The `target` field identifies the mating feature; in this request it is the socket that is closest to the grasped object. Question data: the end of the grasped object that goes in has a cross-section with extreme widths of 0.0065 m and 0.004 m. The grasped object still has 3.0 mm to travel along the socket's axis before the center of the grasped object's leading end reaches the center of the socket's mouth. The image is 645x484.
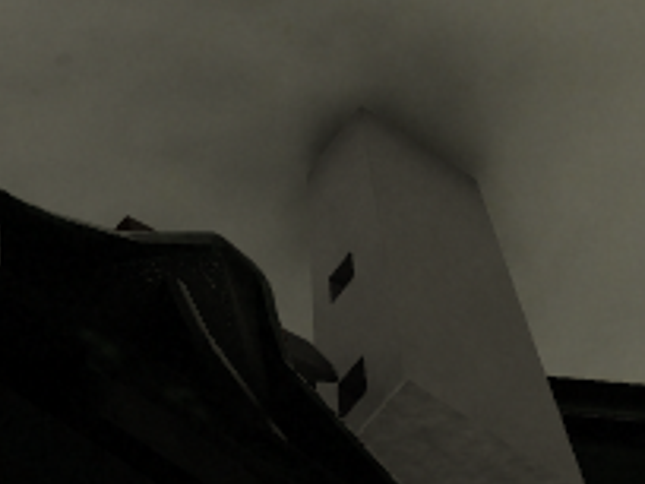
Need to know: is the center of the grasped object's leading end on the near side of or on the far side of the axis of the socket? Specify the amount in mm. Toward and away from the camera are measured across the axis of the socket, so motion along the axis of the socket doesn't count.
far side, 2.6 mm

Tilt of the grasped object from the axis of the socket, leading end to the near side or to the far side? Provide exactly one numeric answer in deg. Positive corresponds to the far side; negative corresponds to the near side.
22

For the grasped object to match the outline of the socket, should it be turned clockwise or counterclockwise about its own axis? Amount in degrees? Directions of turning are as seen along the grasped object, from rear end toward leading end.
Can't tell exactly from this view: probably between 19° clockwise and 23° counterclockwise. A closer look or another angle would help.

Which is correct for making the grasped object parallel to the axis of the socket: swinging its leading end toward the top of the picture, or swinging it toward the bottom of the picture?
down

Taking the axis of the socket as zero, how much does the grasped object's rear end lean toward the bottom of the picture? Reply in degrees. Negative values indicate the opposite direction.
5

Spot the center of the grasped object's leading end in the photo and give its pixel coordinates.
[334, 374]

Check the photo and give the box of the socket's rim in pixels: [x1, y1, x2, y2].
[336, 354, 367, 423]

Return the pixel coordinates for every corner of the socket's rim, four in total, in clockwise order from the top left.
[363, 354], [367, 390], [339, 423], [336, 385]

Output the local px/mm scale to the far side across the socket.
2.1

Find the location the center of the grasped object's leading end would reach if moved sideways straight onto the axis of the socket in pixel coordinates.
[337, 379]

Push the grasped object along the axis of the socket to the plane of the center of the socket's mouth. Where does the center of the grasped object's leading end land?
[348, 383]
